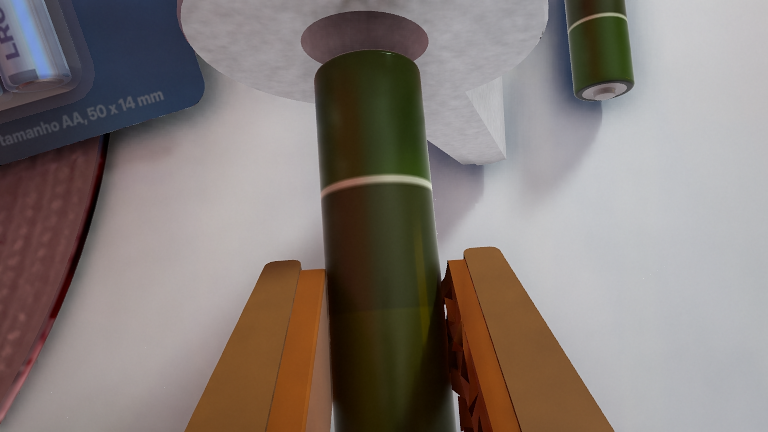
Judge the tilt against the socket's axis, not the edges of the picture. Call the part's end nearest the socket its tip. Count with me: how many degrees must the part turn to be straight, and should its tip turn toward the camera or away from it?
3.3 degrees, toward the camera.
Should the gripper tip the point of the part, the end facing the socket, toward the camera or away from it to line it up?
Toward the camera
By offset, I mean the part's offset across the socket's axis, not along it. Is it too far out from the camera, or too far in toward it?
Too far in toward the camera, 0.6 mm.
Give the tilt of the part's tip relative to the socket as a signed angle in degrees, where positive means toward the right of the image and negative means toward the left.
-3.7°
